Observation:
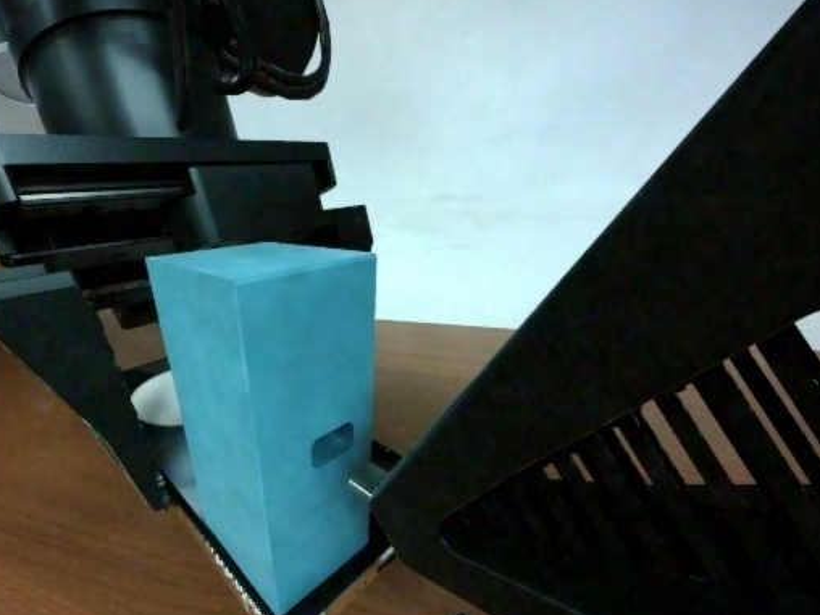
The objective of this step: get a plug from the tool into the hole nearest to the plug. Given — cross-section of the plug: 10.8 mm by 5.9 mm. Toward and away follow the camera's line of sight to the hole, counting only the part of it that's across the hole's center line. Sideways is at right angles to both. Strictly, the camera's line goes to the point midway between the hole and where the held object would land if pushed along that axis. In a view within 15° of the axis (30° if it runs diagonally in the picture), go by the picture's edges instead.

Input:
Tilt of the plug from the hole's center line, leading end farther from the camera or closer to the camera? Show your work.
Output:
If it were straight, the plug would be seen about 59° from end-on
It's seen about 68° from end-on
Its back end leans 68 - 59 = 9° farther from the camera, so its leading end points closer to the camera
Final answer: Closer

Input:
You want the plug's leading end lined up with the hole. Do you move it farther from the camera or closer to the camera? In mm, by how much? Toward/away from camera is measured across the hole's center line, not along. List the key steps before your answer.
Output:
Leading end at (359, 473), hole at (333, 444)
Gap along the axis ≈ 5.9 mm
Pushed straight in, it lands at (339, 461)
Its miss has a component of 13.9 px farther from the camera
Scale that way ≈ 2.66 px/mm
Offset = 13.9 / 2.66 = 5.2 mm
Final answer: Closer, 5.2 mm

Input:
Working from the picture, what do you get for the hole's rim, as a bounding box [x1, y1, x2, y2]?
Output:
[311, 422, 353, 468]

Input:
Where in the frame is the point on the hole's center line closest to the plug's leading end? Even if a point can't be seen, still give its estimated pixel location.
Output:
(353, 457)
